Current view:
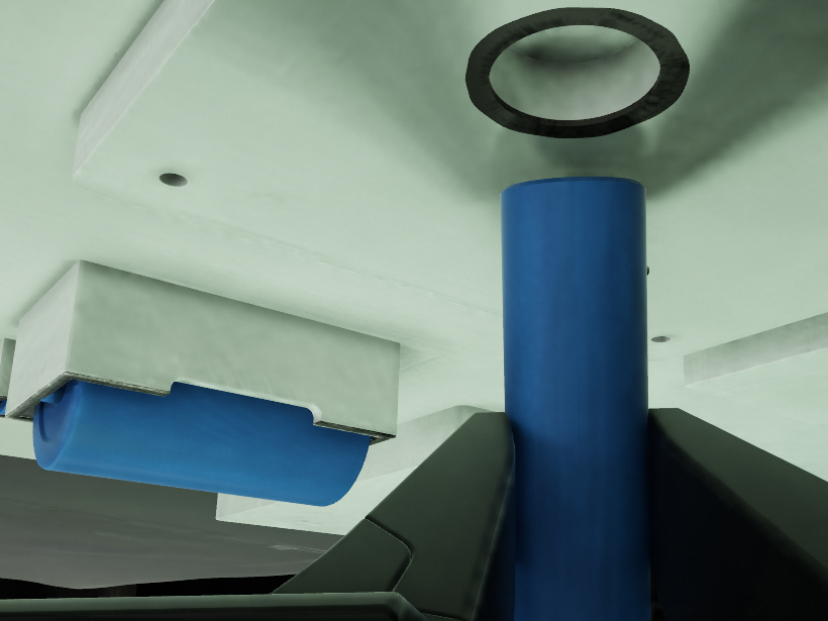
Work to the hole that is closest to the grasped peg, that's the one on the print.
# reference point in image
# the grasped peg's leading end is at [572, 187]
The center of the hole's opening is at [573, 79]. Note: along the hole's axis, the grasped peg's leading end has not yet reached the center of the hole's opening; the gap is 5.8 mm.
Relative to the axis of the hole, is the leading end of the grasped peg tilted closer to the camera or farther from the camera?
closer
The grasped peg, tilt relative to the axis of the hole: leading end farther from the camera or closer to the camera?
closer
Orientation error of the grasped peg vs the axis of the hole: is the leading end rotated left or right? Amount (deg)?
0°
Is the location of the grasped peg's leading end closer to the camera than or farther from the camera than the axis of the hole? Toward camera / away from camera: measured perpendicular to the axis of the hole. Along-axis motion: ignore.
farther
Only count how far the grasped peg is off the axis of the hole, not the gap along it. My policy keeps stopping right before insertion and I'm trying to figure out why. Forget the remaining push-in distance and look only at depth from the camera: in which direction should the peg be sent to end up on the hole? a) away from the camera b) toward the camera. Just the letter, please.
b
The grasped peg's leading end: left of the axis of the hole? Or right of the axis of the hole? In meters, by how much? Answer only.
0.000 m
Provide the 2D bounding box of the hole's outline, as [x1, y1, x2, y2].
[489, 25, 661, 126]
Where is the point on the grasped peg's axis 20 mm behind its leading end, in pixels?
[575, 368]
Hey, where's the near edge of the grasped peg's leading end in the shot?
[572, 175]
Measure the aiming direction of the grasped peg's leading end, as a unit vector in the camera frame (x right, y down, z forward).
[-0.02, -1.00, -0.06]
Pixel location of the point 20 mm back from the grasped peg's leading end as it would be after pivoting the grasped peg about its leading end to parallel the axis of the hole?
[574, 359]
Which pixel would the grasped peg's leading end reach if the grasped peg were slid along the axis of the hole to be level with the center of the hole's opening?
[571, 140]
